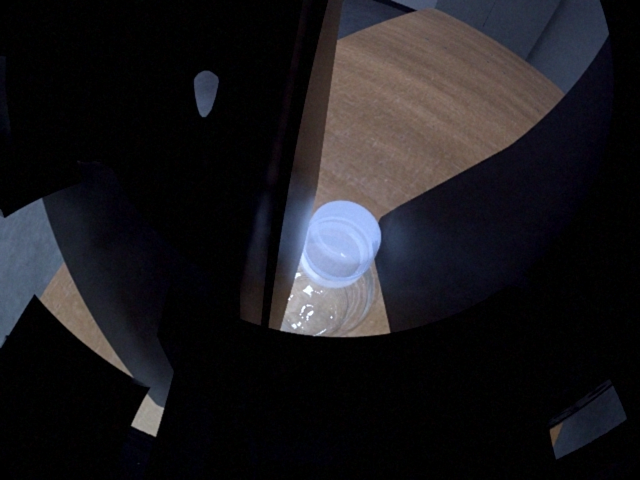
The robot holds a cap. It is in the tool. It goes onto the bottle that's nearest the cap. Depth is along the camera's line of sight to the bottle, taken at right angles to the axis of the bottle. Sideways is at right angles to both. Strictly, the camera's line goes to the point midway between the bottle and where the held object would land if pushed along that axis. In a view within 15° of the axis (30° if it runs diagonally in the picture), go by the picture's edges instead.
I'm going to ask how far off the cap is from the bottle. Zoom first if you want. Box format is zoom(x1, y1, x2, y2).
zoom(260, 200, 410, 350)
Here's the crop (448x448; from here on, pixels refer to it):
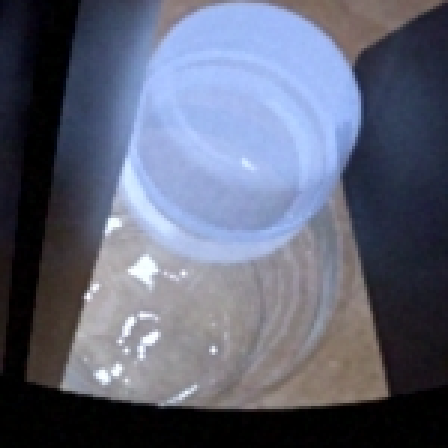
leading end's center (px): (234, 140)
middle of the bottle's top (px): (221, 158)
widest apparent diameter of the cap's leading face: 216 px
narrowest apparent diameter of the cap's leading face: 187 px
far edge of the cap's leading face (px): (268, 60)
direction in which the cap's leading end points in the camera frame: [-0.17, 0.47, 0.87]
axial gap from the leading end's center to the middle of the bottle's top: 8 mm
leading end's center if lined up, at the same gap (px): (230, 136)
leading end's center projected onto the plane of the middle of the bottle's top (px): (224, 162)

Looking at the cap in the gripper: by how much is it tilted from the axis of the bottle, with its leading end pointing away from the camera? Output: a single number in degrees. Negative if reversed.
-5.8

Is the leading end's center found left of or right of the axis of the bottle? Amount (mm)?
right, 1 mm
